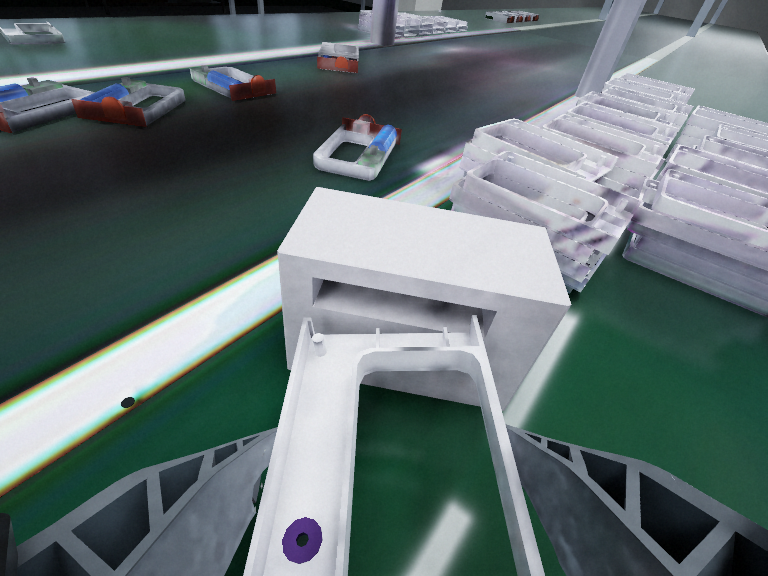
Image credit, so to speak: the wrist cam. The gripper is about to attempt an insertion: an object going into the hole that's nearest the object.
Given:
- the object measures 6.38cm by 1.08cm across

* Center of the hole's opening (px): [400, 309]
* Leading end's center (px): [389, 326]
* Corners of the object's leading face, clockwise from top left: [303, 317], [476, 314], [472, 335], [307, 337]
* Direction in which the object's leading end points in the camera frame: [0.00, -0.65, 0.76]
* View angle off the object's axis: 46 degrees
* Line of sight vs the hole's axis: 44 degrees
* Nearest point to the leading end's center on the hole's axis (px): [399, 318]
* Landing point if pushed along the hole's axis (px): [391, 317]
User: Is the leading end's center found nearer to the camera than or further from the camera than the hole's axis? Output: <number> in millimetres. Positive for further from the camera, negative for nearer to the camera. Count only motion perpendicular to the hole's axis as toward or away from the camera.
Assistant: 5.2
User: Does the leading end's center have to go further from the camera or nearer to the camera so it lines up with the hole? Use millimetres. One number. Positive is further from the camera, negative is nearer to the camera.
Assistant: -5.2
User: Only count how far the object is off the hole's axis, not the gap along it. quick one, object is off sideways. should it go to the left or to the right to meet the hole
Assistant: to the right
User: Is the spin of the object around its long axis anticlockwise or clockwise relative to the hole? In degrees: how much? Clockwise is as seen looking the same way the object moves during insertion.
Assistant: 8 degrees anticlockwise
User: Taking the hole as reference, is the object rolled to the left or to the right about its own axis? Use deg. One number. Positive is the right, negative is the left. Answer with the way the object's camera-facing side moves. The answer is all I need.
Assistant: -8
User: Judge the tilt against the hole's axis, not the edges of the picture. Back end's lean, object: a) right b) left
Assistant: a
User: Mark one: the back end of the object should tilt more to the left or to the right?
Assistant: left
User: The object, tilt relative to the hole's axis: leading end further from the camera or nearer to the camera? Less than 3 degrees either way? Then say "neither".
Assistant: neither
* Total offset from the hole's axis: 6.0 mm
